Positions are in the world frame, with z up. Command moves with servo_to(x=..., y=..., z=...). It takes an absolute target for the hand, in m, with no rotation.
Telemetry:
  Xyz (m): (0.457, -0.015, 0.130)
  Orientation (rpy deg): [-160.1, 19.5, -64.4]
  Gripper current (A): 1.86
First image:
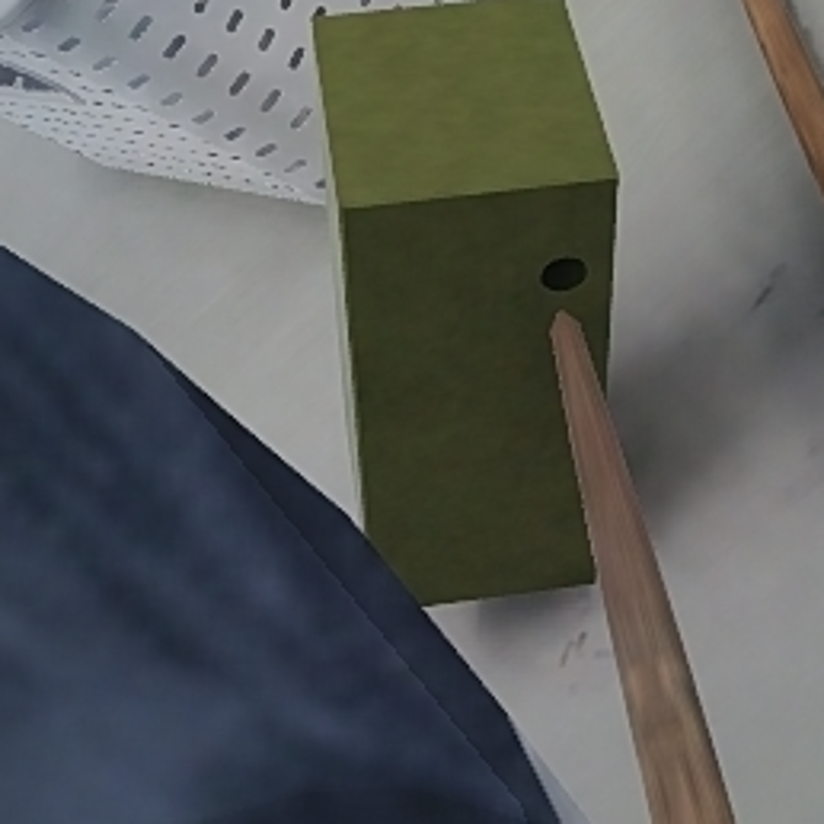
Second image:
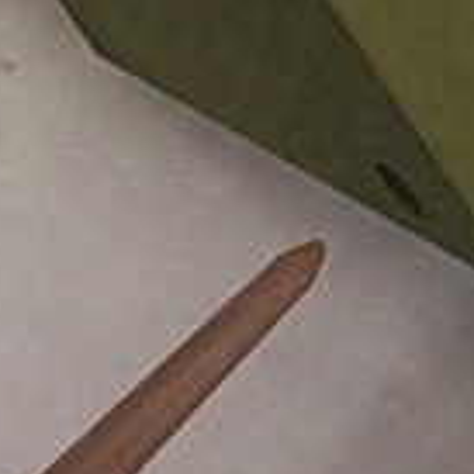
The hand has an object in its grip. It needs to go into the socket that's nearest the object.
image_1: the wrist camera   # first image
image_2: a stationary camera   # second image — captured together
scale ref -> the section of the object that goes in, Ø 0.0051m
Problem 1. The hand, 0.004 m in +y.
servo_to(x=0.457, y=-0.011, z=0.130)
